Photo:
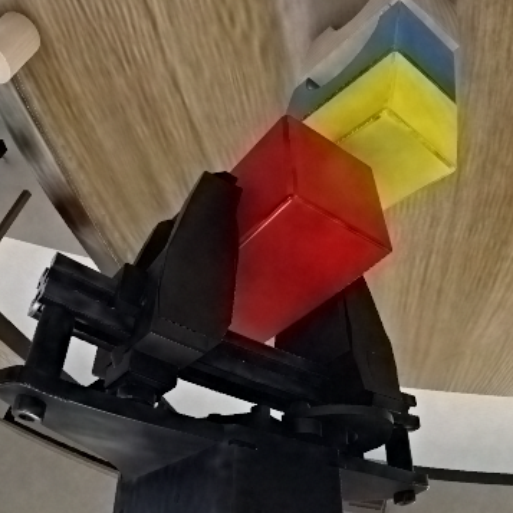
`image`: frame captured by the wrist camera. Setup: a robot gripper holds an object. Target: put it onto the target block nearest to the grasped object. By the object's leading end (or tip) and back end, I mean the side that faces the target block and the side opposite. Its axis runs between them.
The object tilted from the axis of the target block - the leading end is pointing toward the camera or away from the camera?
Away

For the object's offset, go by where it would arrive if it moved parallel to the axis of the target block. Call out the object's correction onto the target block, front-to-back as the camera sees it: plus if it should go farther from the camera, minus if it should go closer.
-3.1 mm

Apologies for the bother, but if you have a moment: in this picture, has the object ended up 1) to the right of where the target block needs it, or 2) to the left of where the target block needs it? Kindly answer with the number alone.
2

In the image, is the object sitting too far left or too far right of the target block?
Left

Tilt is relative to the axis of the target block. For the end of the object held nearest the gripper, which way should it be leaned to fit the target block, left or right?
left

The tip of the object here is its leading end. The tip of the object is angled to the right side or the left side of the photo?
It is angled to the left side.
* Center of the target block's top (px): (347, 187)
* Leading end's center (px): (260, 208)
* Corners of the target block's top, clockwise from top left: (251, 199), (386, 106), (459, 172), (318, 245)
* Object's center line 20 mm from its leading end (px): (260, 261)
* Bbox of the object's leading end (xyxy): [161, 109, 373, 281]
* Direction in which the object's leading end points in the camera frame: [0.02, -0.59, 0.81]
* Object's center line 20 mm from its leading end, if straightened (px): (239, 265)
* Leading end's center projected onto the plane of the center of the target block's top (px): (273, 173)
